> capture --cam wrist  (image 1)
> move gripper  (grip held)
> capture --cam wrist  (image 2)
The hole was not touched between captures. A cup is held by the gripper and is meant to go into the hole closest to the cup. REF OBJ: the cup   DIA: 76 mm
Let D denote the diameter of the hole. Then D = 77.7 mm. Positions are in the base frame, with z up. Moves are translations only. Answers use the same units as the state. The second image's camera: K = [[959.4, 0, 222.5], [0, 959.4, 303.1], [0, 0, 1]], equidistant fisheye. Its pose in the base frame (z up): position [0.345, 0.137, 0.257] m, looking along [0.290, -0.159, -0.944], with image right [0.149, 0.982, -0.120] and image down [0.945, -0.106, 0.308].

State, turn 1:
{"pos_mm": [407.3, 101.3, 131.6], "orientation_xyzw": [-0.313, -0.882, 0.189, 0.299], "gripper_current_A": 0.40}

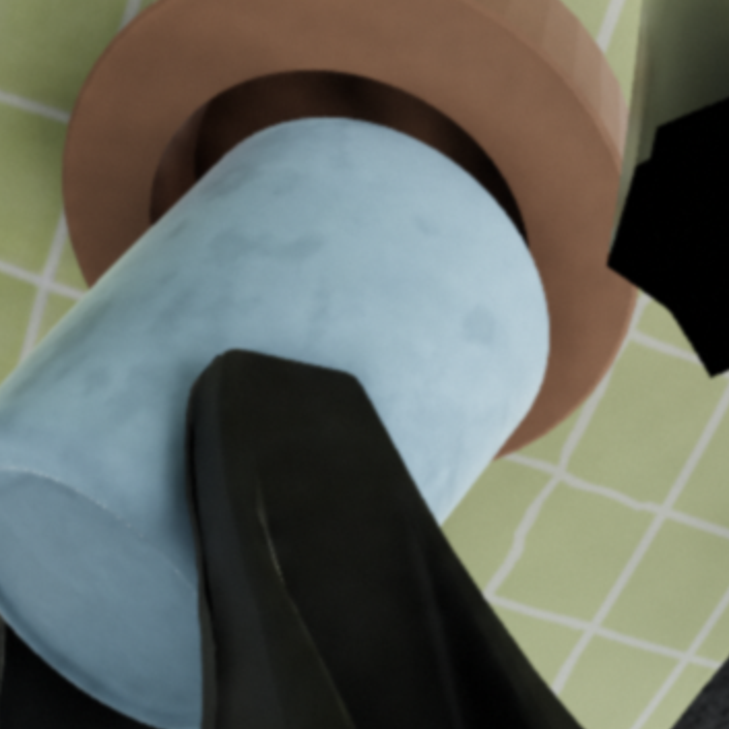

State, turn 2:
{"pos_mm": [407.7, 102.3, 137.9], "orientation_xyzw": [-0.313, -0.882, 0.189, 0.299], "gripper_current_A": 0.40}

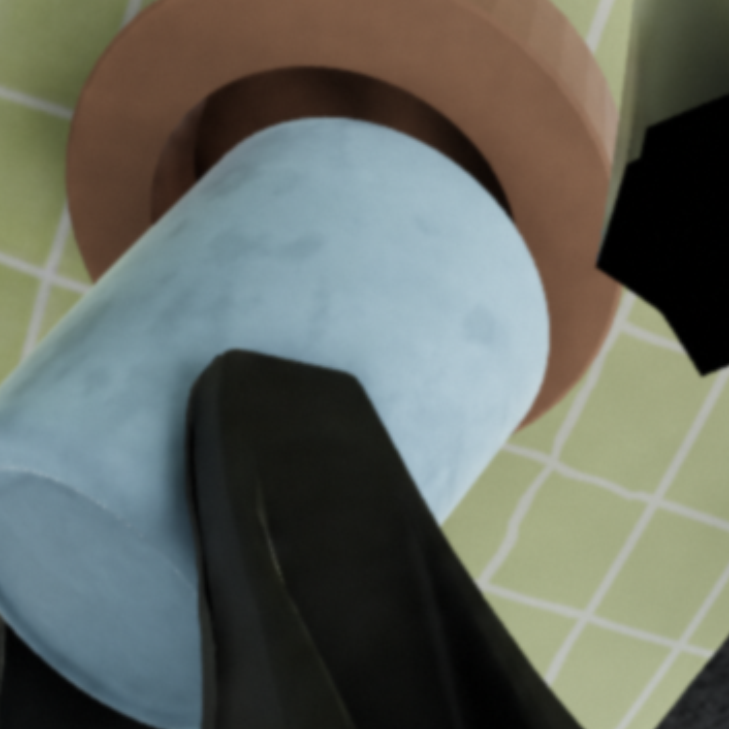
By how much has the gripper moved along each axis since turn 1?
[0.4, 1.0, 6.3]
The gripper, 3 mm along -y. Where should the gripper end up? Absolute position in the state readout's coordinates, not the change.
[407.7, 99.3, 137.9]
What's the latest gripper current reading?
0.40 A
